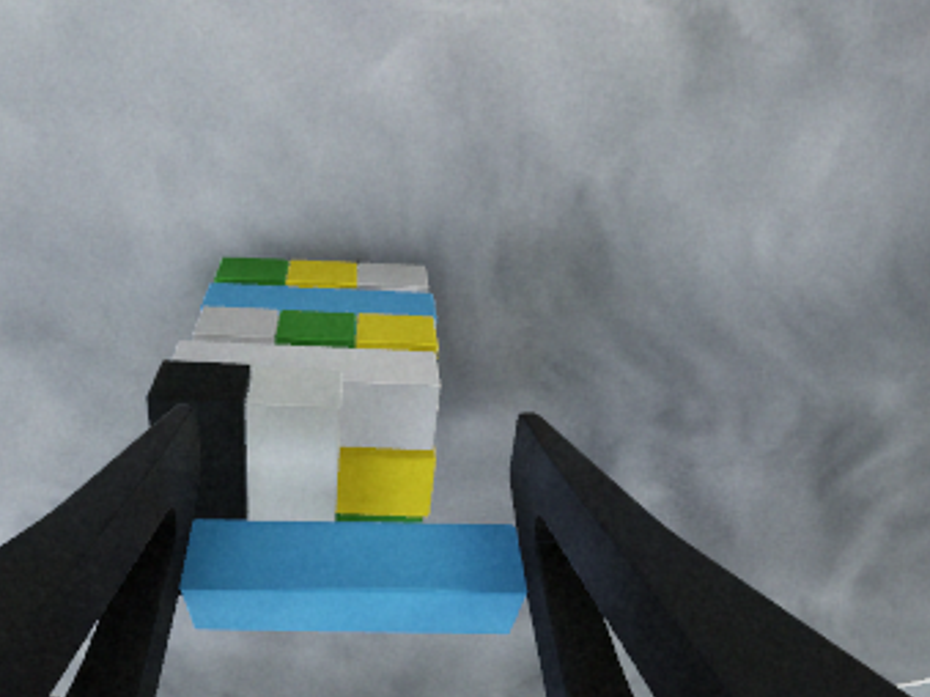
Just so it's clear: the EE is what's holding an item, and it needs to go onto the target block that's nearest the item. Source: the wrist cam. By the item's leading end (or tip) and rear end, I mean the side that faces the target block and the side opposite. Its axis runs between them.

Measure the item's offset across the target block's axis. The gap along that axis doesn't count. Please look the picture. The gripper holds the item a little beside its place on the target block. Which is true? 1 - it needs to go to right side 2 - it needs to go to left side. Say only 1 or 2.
1
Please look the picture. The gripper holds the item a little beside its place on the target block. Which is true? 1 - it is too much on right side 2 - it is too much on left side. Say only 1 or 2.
2
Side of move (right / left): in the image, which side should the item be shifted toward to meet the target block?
Right
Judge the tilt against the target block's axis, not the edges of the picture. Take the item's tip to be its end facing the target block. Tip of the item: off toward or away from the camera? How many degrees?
Toward, 13°
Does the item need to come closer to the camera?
No.
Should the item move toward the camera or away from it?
away
